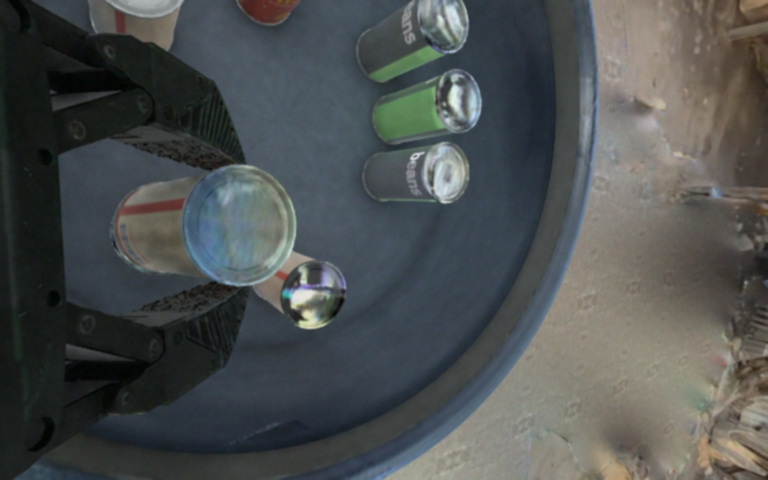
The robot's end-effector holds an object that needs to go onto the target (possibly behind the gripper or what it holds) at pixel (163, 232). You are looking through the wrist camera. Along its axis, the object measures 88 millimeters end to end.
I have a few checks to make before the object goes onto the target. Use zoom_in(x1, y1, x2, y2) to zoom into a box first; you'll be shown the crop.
zoom_in(70, 100, 280, 310)
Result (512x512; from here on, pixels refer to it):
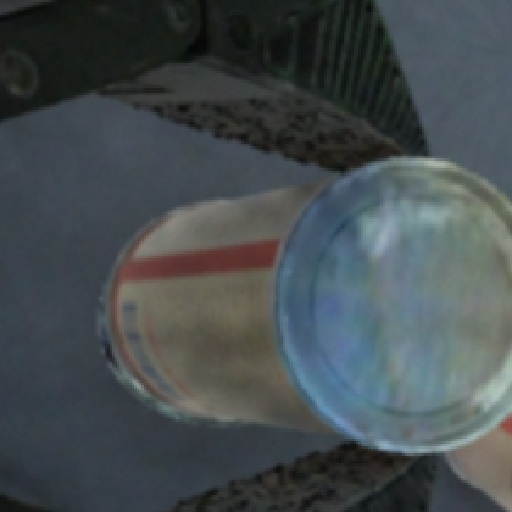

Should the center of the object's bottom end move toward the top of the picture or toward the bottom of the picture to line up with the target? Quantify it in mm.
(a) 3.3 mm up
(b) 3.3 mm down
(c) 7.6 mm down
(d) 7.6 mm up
b

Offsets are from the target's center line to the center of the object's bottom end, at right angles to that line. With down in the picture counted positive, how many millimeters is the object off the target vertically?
-3.3 mm

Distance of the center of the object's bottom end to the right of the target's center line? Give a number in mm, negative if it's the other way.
0.7

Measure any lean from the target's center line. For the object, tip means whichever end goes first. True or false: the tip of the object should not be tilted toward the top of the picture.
False

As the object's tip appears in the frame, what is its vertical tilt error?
Tip tilted down

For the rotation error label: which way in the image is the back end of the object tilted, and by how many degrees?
Right, 16.4°

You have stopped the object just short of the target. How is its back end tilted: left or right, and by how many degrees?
Right, 16.4°
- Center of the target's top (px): (227, 322)
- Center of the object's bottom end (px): (232, 311)
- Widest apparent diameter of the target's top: 244 px
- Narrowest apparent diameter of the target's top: 210 px
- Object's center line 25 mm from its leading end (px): (277, 310)
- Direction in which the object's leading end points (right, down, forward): [-0.76, -0.01, 0.65]
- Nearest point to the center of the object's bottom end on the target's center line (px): (230, 325)
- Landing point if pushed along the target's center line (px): (229, 308)
